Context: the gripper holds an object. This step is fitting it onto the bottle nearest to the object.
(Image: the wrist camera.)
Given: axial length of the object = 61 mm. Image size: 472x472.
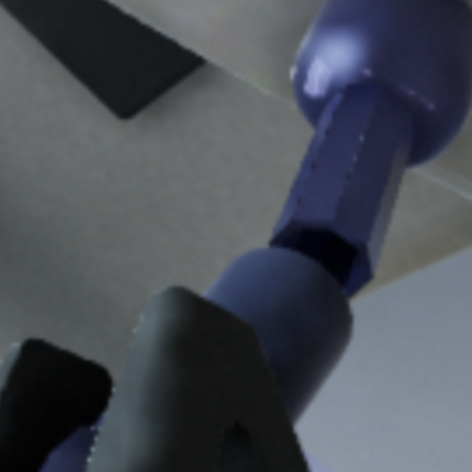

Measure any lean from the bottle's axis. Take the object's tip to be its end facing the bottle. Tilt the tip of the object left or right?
Left
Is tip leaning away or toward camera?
away
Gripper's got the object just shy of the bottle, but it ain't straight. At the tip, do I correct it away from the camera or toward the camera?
Toward
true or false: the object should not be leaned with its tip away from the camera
true
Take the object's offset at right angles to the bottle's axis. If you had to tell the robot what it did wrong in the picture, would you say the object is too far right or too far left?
I'd say it's too far left.
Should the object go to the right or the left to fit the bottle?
It should go to the right.
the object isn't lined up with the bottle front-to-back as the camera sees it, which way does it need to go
forward, toward the camera
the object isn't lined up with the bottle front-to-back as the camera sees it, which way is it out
back, away from the camera
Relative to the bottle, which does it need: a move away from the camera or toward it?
toward
